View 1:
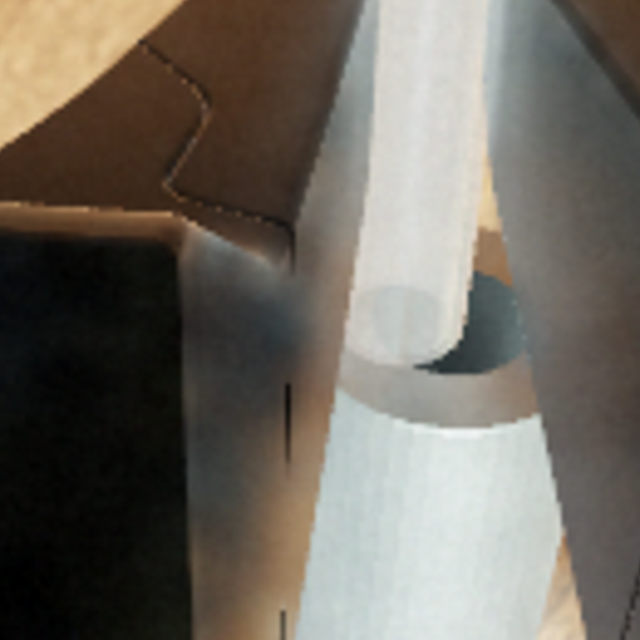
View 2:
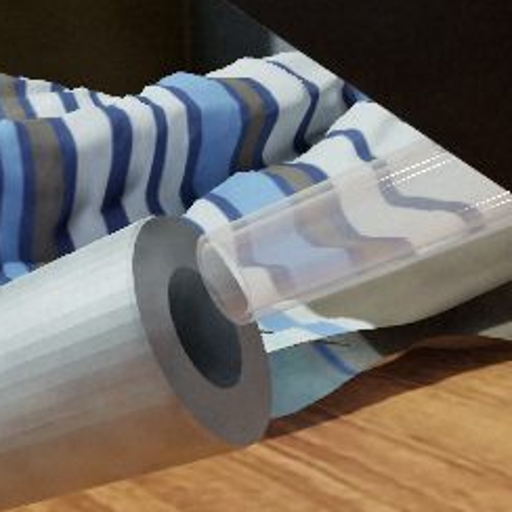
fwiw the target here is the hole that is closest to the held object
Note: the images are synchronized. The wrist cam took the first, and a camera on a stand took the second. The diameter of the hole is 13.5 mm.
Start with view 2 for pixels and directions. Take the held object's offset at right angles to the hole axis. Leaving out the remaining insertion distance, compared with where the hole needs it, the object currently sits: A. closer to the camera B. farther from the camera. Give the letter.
B
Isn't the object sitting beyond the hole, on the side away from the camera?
Yes
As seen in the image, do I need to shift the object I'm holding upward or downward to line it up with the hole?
downward
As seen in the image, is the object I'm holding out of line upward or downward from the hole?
upward
